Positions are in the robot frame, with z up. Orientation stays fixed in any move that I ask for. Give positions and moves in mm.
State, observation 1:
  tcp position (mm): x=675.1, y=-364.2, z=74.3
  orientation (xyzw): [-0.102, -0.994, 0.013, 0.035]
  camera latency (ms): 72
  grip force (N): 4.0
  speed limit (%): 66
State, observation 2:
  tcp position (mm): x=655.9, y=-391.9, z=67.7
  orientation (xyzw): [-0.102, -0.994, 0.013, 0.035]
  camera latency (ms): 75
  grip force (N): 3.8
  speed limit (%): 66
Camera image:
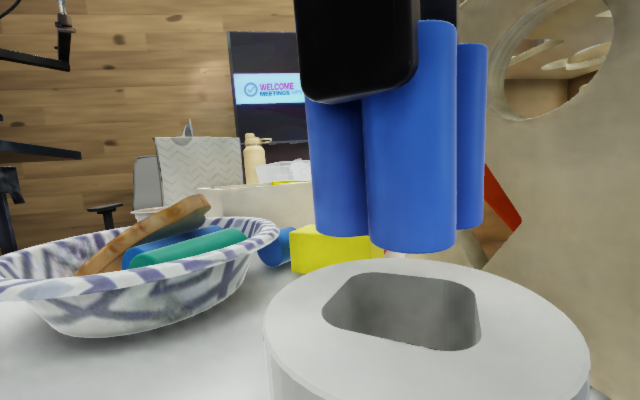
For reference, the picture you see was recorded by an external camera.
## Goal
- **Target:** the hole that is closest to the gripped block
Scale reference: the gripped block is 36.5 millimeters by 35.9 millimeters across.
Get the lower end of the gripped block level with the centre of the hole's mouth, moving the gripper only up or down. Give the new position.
x=655.9, y=-391.9, z=46.6

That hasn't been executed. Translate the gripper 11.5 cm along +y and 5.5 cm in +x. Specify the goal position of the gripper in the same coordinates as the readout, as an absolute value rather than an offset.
x=710.9, y=-276.9, z=67.7

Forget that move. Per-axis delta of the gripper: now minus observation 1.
x=-19.2, y=-27.7, z=-6.6
